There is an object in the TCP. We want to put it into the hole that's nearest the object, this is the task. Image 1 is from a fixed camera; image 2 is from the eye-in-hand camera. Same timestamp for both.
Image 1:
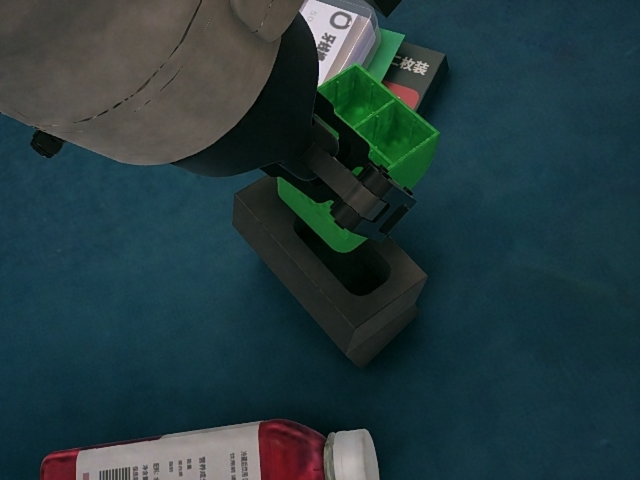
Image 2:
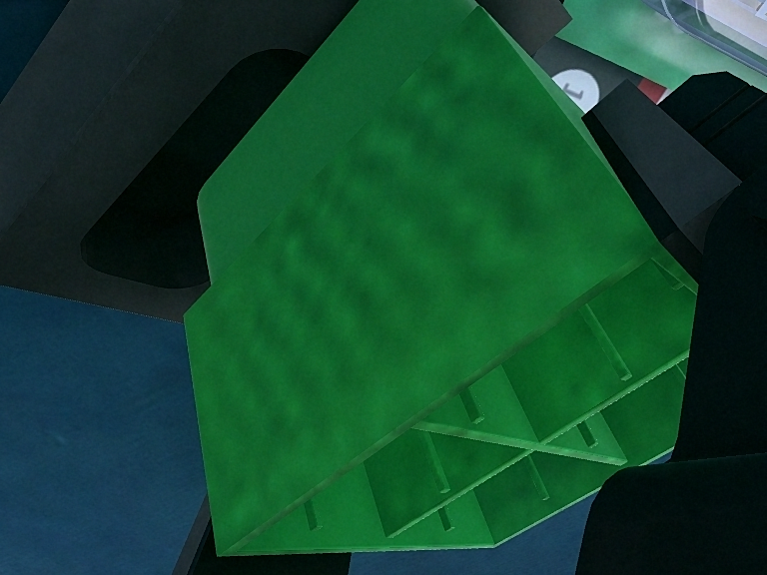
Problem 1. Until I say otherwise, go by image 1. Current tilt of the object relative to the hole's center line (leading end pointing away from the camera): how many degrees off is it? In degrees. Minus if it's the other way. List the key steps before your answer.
If it were straight, the object would be seen about 34° from end-on
It's seen about 33° from end-on
Its rear end leans 34 - 33 = 1° towards the camera, so its leading end points away from the camera
Answer: 1
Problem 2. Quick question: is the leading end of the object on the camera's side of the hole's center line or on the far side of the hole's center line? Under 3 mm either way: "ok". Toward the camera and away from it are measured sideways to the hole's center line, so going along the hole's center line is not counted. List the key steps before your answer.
Image 1: leading end at (324, 209), hole at (341, 247)
Image 2: leading end at (343, 131), hole at (223, 190)
Let g be the gap along the axis, d the offset away from image 1's camera, and s the offset to the right in image 1
s ≈ -14.2 mm
In image 1 it looks 18.0 mm out along the axis: 0.53 g + 0.85 d + 0.03 s = 18.0
In image 2 it looks -5.7 mm out along the axis: 0.74 g + 0.1 d + 0.67 s = -5.7
Solving: g = 2.4 mm, d = 20.2 mm
Answer: far side
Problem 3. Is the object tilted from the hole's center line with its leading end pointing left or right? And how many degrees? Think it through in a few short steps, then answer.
Leading end at (324, 209)
10 mm back along its center line: (325, 199)
If it were straight, that would be at (327, 199)
The difference has a component of 1.7 px left
At about 1.84 px/mm, that's 1.7 / 1.84 = 0.9 mm
Its rear end leans asin(0.9 / 10) = 5° that way, so its leading end points right
Answer: 5° right
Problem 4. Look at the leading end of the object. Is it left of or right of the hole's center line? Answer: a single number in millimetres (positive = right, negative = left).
-14.2
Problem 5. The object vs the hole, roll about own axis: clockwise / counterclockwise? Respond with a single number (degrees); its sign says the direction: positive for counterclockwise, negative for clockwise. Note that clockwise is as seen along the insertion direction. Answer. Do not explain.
2
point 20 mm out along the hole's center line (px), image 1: (347, 228)
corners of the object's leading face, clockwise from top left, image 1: (271, 189), (308, 163), (379, 230), (341, 258)
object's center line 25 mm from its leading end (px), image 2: (386, 235)
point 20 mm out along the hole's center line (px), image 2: (244, 278)
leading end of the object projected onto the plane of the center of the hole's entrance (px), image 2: (339, 121)
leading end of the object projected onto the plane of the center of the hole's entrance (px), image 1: (324, 211)
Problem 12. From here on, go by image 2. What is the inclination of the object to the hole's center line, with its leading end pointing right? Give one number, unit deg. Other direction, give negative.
0
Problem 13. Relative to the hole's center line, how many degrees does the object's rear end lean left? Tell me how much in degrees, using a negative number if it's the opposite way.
0
